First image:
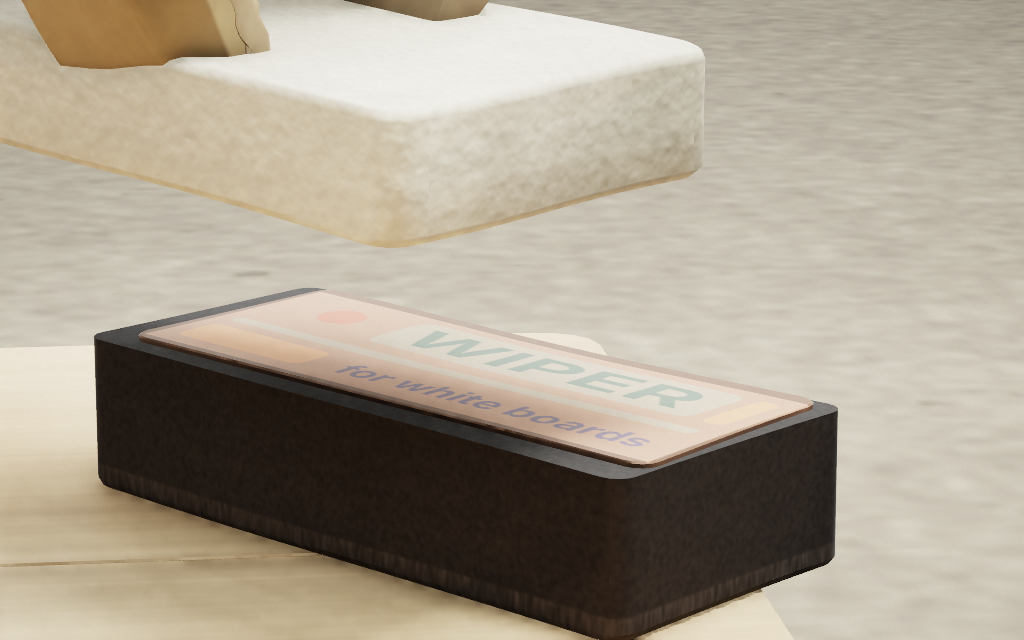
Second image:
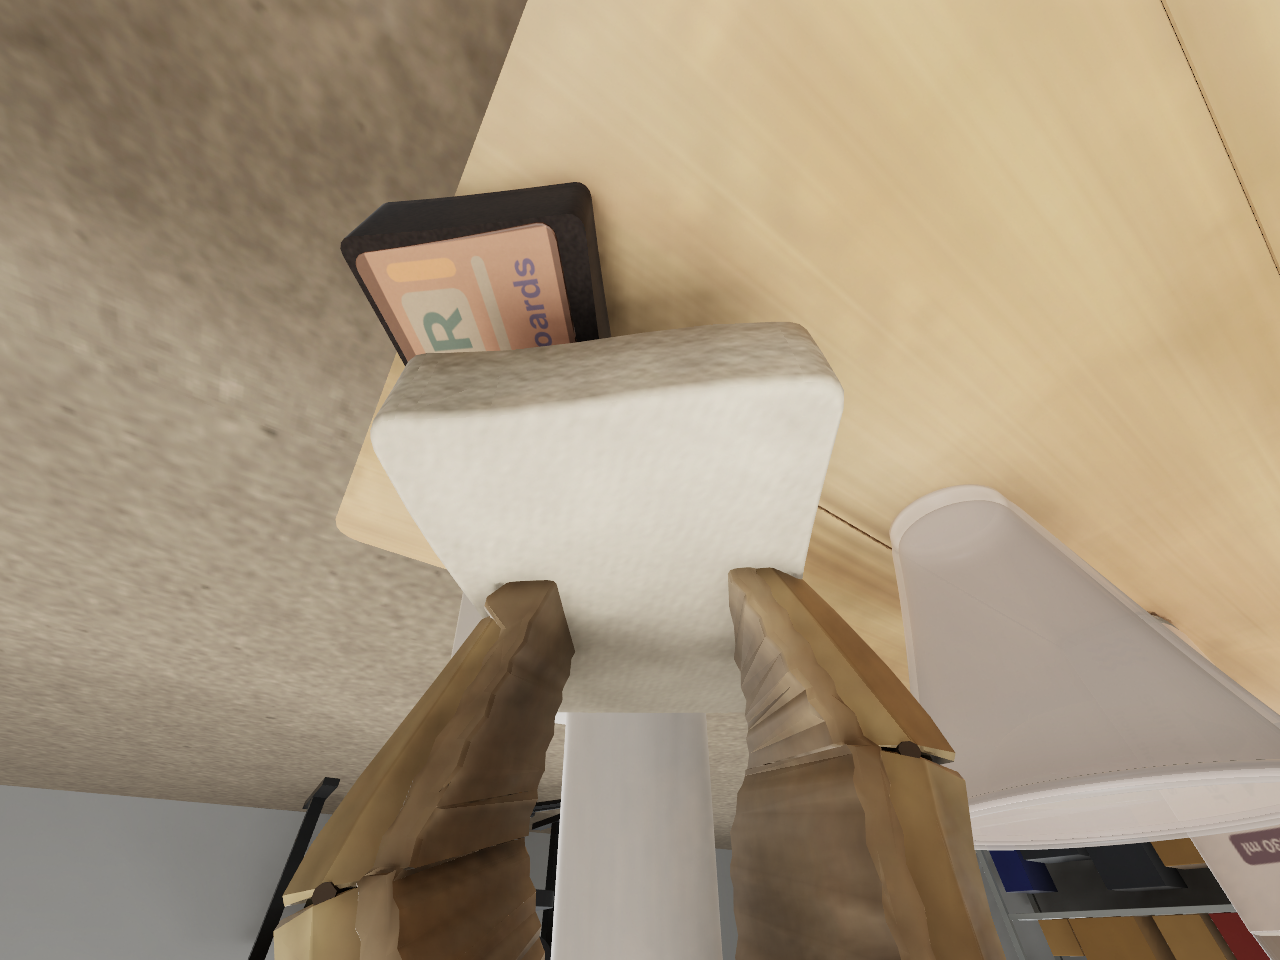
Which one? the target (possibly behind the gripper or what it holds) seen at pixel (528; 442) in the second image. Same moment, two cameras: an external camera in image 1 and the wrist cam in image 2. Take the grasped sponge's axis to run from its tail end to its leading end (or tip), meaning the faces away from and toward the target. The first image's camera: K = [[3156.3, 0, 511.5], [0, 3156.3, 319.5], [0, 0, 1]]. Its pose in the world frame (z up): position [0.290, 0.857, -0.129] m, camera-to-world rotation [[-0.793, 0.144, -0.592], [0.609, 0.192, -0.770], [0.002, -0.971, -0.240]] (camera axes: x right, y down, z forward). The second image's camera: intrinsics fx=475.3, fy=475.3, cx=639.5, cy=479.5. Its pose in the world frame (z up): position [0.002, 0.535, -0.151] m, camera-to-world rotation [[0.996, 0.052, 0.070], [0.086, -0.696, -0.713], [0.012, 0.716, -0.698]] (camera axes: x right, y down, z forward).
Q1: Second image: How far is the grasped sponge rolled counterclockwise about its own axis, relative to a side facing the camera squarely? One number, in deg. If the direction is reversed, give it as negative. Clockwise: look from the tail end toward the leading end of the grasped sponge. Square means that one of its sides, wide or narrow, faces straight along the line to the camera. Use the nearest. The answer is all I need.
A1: 6
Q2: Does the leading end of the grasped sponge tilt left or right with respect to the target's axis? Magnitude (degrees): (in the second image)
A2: 0 degrees
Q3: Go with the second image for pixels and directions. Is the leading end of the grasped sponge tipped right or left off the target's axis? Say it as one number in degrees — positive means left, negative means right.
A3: 0
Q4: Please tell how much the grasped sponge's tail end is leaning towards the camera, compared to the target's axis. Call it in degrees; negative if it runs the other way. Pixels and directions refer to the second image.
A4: 3
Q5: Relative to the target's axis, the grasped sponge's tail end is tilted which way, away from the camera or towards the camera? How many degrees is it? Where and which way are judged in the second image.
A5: 3 degrees towards
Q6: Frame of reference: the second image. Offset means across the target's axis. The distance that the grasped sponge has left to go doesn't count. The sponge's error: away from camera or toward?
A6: Toward the camera.
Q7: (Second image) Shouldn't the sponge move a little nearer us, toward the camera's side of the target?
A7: No
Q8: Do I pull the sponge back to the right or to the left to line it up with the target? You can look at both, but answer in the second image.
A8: left
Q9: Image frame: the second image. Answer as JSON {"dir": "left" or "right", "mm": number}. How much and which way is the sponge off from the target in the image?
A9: {"dir": "right", "mm": 33.5}
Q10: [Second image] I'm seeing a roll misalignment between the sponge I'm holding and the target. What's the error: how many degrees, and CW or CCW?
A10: 2° CCW
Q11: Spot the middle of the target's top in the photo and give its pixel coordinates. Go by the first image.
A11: (443, 366)
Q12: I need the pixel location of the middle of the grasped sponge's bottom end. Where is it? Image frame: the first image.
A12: (294, 143)
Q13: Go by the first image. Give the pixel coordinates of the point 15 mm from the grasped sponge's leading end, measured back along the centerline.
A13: (295, 52)
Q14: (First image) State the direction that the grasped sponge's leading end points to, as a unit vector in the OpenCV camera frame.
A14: [-0.03, 0.96, 0.29]
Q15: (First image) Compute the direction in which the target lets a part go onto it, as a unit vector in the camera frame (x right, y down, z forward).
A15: [0.00, 0.97, 0.24]
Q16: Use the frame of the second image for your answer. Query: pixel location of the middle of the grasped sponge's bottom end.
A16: (635, 546)
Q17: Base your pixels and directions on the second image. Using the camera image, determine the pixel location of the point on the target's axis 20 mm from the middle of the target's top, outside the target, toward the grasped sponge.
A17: (518, 487)
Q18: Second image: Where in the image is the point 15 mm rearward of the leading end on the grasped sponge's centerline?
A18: (636, 596)
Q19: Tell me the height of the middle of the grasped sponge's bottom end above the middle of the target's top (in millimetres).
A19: 44.0
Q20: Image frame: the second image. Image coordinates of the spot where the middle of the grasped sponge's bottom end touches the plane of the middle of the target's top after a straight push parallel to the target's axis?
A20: (634, 435)
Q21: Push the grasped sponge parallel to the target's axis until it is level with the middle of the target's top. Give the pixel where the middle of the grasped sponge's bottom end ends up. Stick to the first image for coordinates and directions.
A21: (297, 404)
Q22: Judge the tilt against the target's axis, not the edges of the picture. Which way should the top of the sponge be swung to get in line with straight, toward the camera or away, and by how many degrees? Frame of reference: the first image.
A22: Away from the camera, 3°
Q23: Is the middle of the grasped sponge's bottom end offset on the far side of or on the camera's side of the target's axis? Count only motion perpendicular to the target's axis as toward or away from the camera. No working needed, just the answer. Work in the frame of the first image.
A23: Camera's side
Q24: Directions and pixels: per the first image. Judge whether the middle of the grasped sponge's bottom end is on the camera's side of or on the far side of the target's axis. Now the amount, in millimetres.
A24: 24.3 mm to the camera's side
